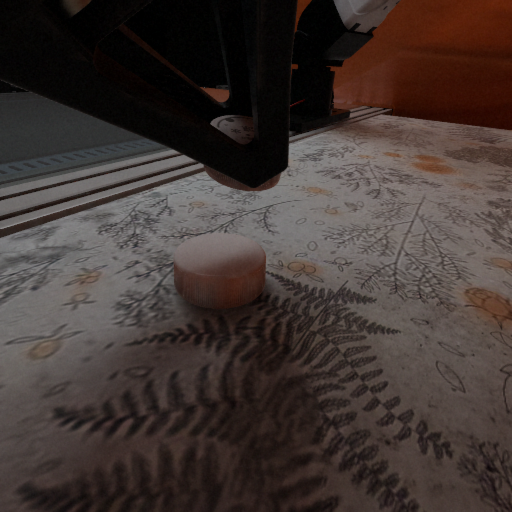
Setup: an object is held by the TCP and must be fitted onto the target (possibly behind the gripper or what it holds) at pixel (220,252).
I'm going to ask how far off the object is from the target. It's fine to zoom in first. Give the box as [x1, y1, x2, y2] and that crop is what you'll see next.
[120, 120, 340, 340]
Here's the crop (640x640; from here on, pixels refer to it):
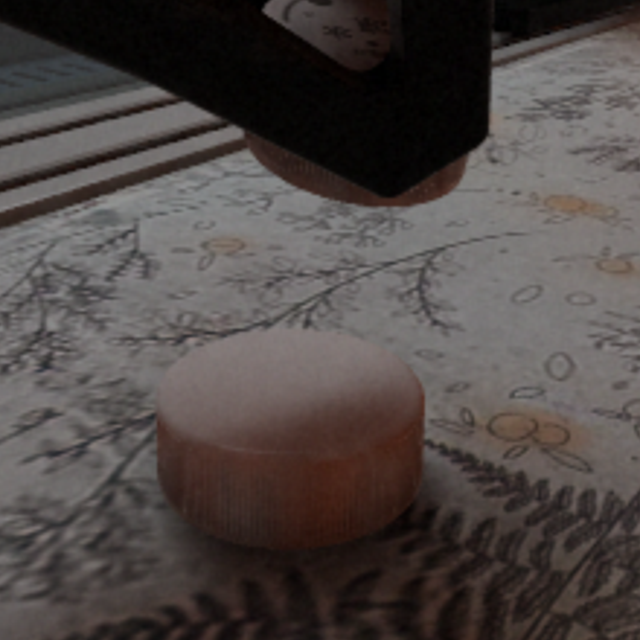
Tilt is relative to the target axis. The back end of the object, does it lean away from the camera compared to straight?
No
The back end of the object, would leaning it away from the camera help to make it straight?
Yes
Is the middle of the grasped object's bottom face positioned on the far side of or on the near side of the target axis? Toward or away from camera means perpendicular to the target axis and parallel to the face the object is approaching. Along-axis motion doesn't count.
Far side
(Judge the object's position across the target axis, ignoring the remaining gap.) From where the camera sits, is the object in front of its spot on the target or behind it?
behind
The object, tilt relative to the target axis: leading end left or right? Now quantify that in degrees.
8° left
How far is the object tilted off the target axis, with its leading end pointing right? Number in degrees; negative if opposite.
-8
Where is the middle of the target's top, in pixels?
(291, 384)
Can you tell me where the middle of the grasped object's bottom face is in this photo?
(355, 145)
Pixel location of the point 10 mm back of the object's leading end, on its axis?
(369, 73)
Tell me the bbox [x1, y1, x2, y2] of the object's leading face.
[242, 90, 463, 208]
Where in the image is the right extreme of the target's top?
(424, 386)
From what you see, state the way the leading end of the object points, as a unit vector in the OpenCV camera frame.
[-0.20, 0.72, 0.66]
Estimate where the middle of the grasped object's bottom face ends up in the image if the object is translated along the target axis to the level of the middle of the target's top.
(348, 374)
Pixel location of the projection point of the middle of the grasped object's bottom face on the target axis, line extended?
(291, 150)
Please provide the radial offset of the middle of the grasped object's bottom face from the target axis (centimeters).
0.88
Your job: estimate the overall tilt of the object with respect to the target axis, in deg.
15
